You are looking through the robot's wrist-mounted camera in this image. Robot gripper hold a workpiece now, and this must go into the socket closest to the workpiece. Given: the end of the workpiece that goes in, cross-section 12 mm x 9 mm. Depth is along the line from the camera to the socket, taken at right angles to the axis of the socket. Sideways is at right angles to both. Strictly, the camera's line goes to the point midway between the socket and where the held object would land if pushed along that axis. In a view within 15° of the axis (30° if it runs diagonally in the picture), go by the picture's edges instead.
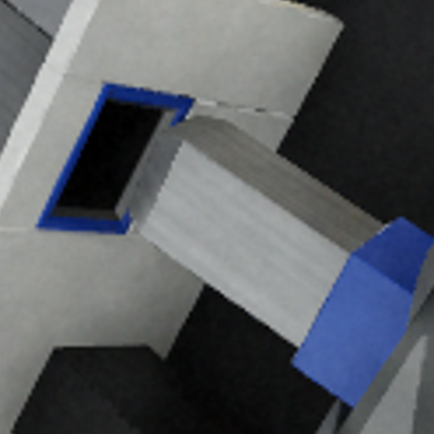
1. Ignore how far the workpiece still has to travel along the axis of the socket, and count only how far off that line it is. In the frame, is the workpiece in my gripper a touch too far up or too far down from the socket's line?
up
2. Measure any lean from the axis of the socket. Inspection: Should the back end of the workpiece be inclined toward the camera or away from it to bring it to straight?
The back end should be inclined 17° toward the camera.
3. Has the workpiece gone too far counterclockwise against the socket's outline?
Yes
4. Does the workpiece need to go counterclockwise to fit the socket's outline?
No
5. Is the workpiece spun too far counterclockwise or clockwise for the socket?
Counterclockwise
